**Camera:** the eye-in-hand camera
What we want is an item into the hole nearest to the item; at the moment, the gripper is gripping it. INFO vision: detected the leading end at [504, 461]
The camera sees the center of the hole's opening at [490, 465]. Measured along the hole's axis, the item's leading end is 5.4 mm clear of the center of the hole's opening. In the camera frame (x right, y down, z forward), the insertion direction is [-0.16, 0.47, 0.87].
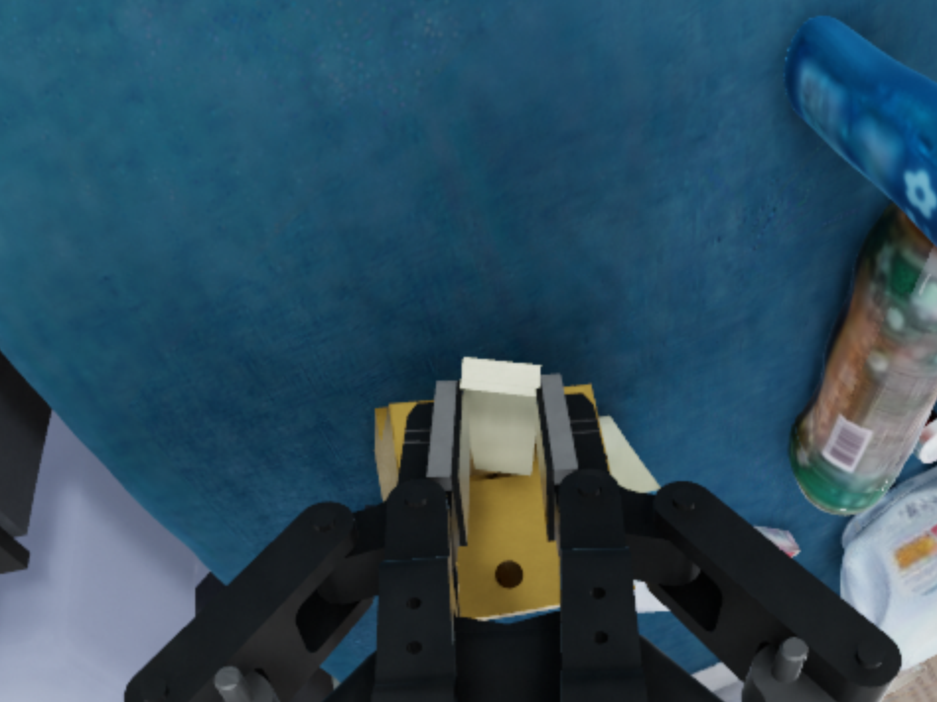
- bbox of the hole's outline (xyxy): [458, 448, 521, 482]
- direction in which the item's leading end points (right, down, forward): [0.06, 0.48, 0.87]
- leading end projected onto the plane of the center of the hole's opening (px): [501, 465]
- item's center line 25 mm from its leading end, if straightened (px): [521, 440]
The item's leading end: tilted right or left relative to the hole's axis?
right
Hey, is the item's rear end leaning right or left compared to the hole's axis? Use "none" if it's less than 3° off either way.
left
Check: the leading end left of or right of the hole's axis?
right
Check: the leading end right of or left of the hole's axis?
right
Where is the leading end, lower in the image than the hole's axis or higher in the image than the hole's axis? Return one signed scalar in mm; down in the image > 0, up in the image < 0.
0
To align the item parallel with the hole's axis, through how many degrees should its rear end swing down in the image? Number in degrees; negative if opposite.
+0.4
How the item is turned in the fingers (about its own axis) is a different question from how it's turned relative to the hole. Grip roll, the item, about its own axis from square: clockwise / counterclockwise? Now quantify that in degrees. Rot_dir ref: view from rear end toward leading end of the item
10.3° clockwise
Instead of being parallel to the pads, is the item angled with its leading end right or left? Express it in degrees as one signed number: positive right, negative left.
-1.0
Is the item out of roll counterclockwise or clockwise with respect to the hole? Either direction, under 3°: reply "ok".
clockwise
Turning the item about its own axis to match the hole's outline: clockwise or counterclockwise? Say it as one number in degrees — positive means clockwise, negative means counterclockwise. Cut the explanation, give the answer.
-17.4
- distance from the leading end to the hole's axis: 4 mm
